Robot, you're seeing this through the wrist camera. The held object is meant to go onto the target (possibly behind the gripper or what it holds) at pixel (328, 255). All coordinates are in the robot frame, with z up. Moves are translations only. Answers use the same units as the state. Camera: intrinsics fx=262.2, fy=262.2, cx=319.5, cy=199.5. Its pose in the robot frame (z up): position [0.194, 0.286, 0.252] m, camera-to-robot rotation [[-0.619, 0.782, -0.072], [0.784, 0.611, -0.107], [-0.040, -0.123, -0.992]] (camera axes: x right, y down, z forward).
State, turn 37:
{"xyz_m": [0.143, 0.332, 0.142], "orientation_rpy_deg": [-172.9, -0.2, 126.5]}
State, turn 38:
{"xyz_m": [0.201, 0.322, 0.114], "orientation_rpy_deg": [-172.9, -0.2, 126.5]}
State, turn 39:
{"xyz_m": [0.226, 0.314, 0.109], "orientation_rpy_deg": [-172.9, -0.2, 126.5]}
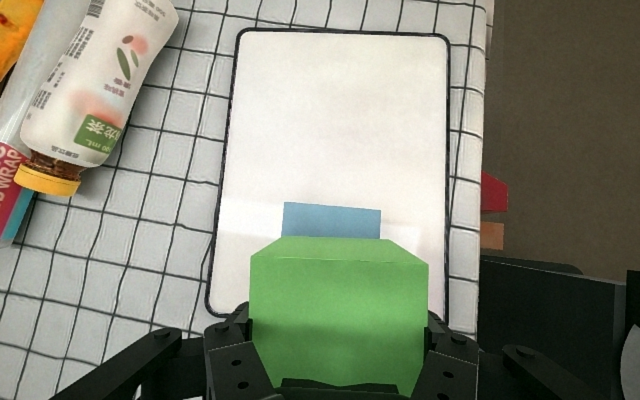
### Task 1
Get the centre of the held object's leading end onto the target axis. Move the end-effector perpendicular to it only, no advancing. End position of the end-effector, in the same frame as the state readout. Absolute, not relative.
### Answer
[0.211, 0.297, 0.109]
